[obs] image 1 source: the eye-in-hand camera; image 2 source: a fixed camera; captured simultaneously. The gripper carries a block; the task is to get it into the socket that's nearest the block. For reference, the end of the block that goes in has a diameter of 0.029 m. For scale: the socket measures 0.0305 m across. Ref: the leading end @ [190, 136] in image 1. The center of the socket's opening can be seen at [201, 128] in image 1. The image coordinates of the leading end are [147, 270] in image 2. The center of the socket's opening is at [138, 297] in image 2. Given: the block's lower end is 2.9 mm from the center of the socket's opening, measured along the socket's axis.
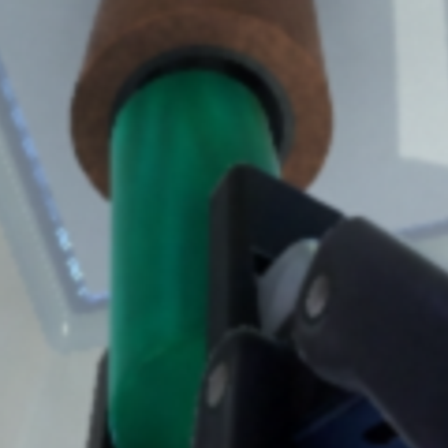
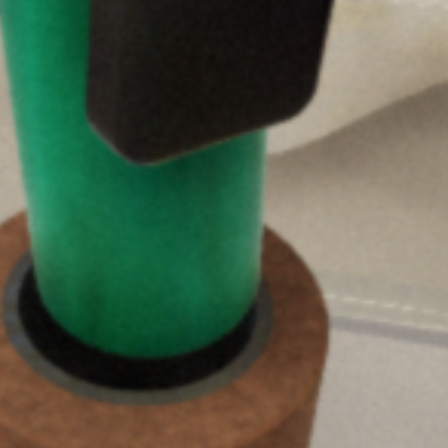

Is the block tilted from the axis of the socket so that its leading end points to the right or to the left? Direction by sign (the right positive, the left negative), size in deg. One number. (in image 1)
-6

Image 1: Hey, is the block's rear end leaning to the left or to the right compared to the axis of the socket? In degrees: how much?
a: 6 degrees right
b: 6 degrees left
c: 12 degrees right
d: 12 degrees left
a
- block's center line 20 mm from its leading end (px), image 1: [197, 208]
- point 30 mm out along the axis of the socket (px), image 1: [196, 237]
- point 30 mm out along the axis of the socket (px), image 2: [148, 96]
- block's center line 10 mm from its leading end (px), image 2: [146, 212]
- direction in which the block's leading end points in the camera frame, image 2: [0.01, 0.84, 0.55]
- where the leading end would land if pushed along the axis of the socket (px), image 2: [146, 288]
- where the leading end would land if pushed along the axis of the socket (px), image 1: [190, 127]

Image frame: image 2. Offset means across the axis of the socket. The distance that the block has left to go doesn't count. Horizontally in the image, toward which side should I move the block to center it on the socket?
The left.
